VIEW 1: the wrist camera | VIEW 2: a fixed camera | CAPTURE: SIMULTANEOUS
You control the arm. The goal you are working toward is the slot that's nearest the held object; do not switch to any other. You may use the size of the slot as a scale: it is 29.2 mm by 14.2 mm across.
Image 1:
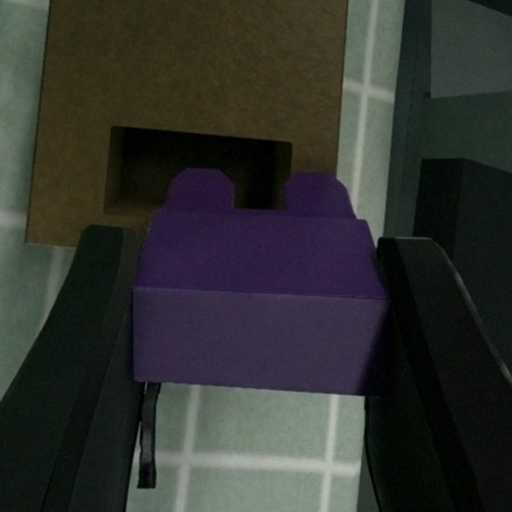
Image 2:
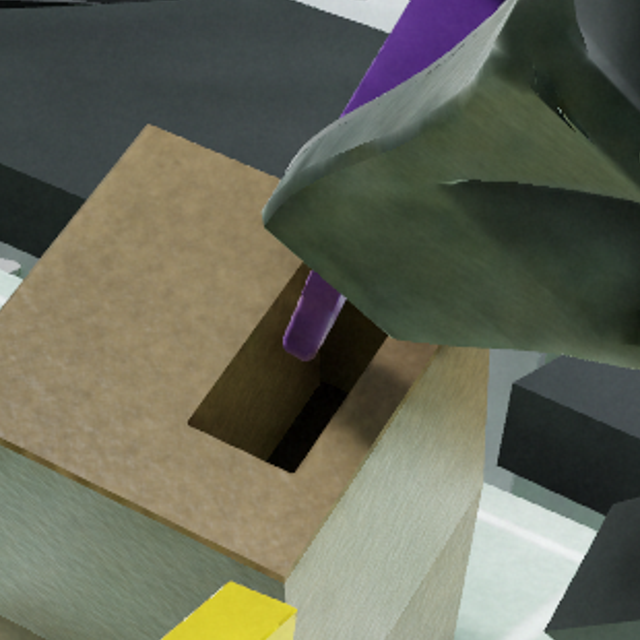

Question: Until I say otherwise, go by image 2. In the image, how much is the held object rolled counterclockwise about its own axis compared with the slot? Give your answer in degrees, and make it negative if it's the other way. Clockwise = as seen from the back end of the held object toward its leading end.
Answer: 4

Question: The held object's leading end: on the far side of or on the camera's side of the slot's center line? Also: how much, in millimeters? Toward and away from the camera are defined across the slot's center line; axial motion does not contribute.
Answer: far side, 8 mm

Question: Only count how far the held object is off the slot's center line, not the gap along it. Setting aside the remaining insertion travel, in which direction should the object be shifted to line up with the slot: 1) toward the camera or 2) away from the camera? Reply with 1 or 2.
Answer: 1

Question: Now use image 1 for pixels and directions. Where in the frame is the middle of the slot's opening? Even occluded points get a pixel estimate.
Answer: [197, 178]

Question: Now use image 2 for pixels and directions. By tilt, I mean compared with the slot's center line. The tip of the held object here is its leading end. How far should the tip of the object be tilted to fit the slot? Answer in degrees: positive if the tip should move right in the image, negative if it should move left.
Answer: +12°

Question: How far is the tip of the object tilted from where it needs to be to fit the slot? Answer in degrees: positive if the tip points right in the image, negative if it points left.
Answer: -12°

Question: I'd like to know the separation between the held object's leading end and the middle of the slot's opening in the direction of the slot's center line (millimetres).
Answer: 3 mm

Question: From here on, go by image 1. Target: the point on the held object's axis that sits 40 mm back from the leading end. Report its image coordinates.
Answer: [258, 307]

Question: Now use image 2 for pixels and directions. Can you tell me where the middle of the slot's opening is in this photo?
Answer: [304, 356]

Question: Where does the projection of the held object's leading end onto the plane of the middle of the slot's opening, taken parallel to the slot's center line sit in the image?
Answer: [339, 297]

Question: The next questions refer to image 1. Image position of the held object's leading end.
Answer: [257, 181]

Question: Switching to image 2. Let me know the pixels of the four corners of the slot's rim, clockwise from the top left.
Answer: [314, 245], [419, 290], [293, 474], [185, 424]

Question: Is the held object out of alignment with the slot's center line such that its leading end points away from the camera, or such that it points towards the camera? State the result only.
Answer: away

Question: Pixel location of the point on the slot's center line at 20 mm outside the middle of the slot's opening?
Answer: [297, 248]

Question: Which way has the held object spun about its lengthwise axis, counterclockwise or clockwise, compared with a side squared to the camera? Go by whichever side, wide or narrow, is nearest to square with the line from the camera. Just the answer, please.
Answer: clockwise

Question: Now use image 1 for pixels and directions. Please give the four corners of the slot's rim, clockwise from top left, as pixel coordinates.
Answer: [111, 125], [292, 142], [286, 232], [102, 213]

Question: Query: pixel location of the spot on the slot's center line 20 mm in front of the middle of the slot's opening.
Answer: [197, 187]

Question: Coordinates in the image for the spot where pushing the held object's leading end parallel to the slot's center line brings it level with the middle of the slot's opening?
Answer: [256, 179]

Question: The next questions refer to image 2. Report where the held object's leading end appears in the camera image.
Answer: [338, 280]
